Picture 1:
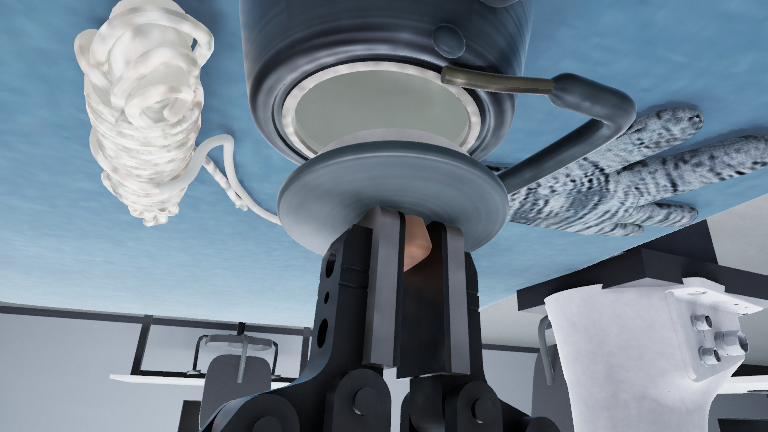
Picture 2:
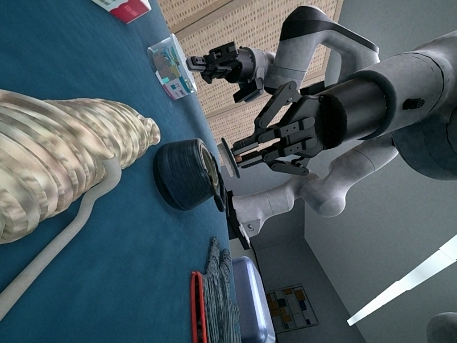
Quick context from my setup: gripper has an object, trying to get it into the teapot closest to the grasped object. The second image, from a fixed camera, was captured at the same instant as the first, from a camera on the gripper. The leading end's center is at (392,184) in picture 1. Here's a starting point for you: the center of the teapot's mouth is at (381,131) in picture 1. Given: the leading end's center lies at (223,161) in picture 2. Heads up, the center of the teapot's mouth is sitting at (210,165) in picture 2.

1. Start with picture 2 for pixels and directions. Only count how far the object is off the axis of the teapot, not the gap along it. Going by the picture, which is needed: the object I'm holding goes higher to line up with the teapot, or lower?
higher
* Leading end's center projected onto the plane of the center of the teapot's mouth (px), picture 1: (393,127)

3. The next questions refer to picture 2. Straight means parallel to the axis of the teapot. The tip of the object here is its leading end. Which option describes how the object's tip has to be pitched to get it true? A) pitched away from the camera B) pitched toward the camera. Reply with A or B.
A

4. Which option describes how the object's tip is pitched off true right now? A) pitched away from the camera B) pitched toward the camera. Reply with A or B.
B
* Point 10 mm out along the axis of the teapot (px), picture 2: (216,162)
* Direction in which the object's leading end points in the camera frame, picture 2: [-0.92, 0.40, 0.00]

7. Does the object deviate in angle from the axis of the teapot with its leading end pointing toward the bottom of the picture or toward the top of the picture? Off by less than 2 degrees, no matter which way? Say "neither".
Down

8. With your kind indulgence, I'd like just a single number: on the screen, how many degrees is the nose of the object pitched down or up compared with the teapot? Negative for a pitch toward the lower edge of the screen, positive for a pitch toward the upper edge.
-4°

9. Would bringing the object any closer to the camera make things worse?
No

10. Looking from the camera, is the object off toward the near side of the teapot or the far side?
Far side
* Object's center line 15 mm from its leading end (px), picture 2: (233,157)
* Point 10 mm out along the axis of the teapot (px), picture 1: (379,159)
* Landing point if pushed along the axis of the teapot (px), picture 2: (210,165)
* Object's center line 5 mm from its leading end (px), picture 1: (392,198)

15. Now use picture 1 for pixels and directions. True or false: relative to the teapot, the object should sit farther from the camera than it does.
True

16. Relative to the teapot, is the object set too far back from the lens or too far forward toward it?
Too far forward toward the lens, 2 mm.
